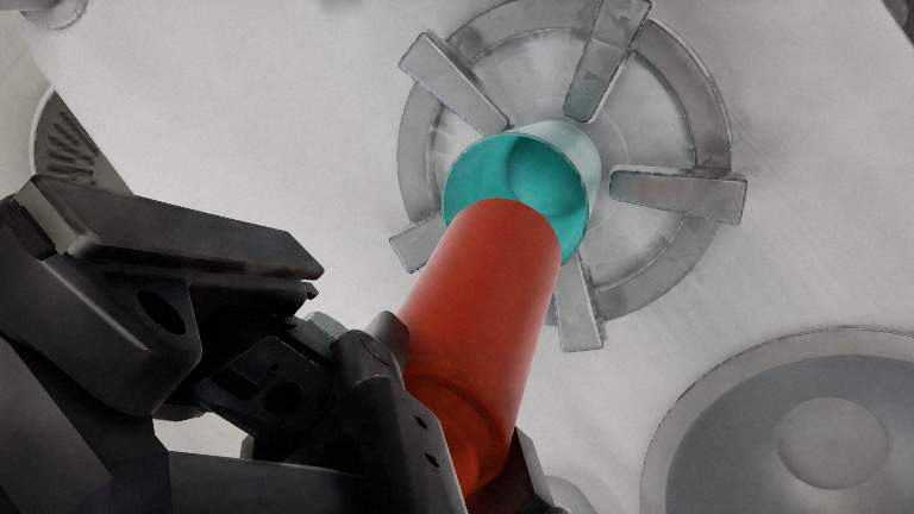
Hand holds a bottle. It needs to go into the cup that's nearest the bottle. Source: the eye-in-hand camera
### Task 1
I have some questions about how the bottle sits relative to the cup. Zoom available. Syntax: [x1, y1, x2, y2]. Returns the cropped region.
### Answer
[270, 30, 660, 420]
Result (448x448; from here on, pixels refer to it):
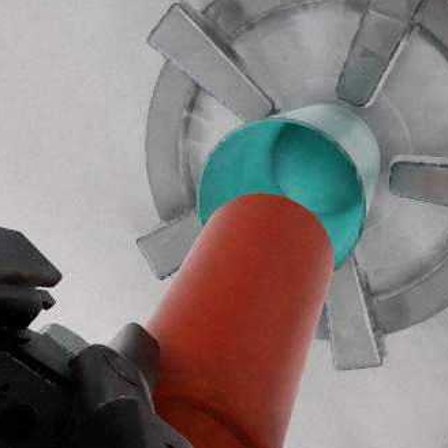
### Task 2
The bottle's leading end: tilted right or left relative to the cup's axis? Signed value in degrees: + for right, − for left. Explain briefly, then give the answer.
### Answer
Leading end at [266, 255]
50 mm back along its center line: [220, 362]
If it were straight, that would be at [207, 322]
The difference has a component of 12.4 px right
At about 4.65 px/mm, that's 12.4 / 4.65 = 2.7 mm
Its rear end leans asin(2.7 / 50) = 3° that way, so its leading end points left
So: -3
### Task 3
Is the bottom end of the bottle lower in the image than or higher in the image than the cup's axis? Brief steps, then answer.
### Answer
Leading end at [266, 255], cup at [278, 205]
Gap along the axis ≈ 22.2 mm
Pushed straight in, it lands at [286, 233]
Its miss has a component of 27.6 px down in the image
Scale that way ≈ 3.55 px/mm
Offset = 27.6 / 3.55 = 7.8 mm
So: lower
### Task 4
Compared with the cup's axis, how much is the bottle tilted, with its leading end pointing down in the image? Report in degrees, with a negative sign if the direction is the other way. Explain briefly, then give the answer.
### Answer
Leading end at [266, 255]
50 mm back along its center line: [220, 362]
If it were straight, that would be at [207, 322]
The difference has a component of 39.8 px down in the image
At about 4.5 px/mm, that's 39.8 / 4.5 = 8.8 mm
Its rear end leans asin(8.8 / 50) = 10° that way, so its leading end points up in the image
So: -10
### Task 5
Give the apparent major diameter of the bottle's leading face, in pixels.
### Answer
136 px
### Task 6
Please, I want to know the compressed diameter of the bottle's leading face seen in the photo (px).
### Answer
119 px
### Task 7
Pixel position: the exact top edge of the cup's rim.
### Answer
[280, 121]
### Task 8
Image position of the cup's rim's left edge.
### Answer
[198, 199]
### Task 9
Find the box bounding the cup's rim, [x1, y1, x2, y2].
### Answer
[199, 122, 361, 284]
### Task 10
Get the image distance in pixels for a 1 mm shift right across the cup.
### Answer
3.6
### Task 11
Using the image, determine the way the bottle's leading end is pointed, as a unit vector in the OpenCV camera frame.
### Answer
[0.24, -0.45, 0.86]
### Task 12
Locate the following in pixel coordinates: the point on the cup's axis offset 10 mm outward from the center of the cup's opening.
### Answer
[269, 213]
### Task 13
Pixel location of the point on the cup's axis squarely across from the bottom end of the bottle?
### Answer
[258, 225]
